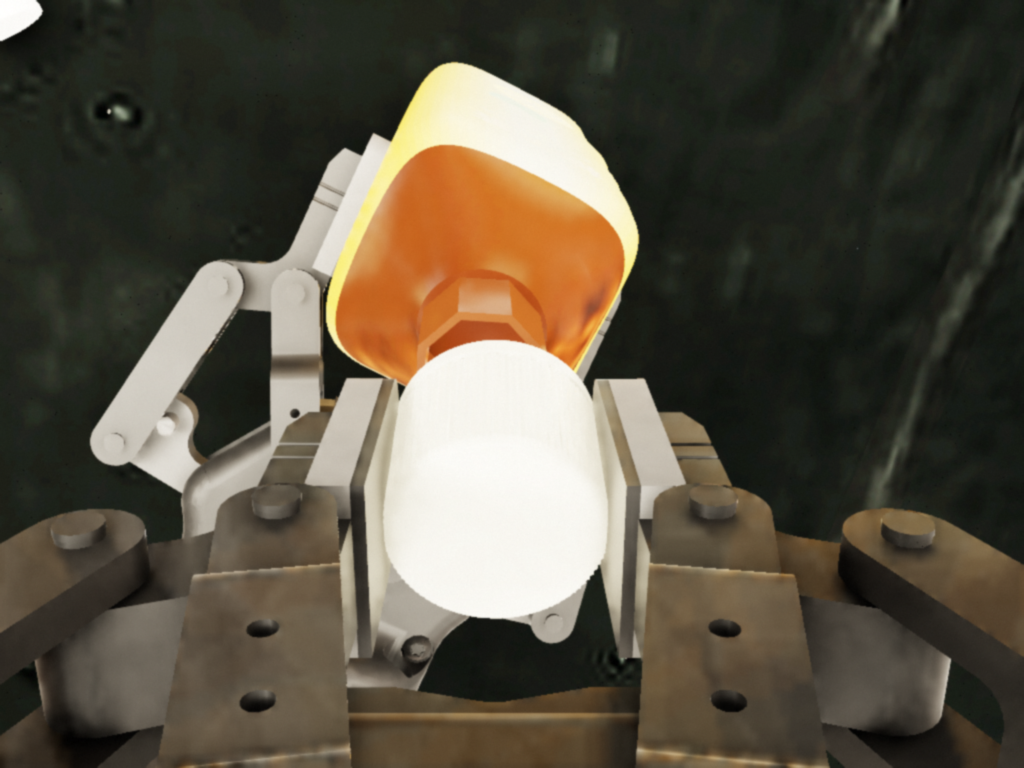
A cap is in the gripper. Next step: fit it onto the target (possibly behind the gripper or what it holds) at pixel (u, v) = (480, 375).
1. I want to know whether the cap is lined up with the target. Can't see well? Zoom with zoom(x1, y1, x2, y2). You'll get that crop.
zoom(280, 220, 660, 600)
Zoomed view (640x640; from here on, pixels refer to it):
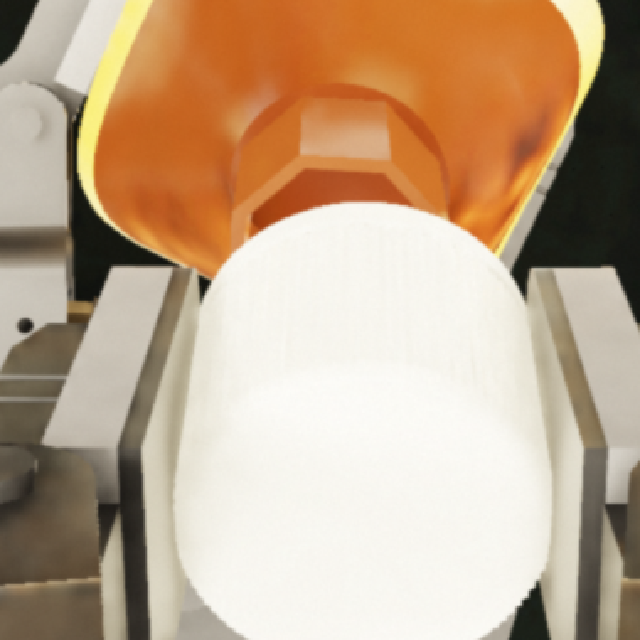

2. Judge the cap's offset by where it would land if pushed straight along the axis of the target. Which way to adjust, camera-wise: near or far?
Far.

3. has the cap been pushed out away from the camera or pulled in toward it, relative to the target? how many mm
pulled in toward the camera, 2.3 mm

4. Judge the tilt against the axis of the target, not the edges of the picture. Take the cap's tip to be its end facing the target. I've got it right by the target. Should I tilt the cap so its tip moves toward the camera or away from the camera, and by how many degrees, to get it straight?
Tip away from the camera, 9°

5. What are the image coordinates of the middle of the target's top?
(337, 261)

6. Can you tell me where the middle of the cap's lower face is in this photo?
(363, 350)

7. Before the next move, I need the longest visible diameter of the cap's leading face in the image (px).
337 px

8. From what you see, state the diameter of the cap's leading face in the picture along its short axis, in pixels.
284 px

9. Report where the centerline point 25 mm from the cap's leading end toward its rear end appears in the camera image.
(364, 529)

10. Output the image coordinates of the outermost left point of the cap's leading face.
(194, 351)

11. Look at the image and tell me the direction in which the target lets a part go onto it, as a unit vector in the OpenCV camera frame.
[-0.02, -0.36, 0.93]

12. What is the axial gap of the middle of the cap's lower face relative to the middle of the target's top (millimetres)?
28.3 mm

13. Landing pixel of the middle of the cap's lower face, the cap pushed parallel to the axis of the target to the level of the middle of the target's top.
(360, 239)

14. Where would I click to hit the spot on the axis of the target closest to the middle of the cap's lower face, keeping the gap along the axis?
(336, 375)
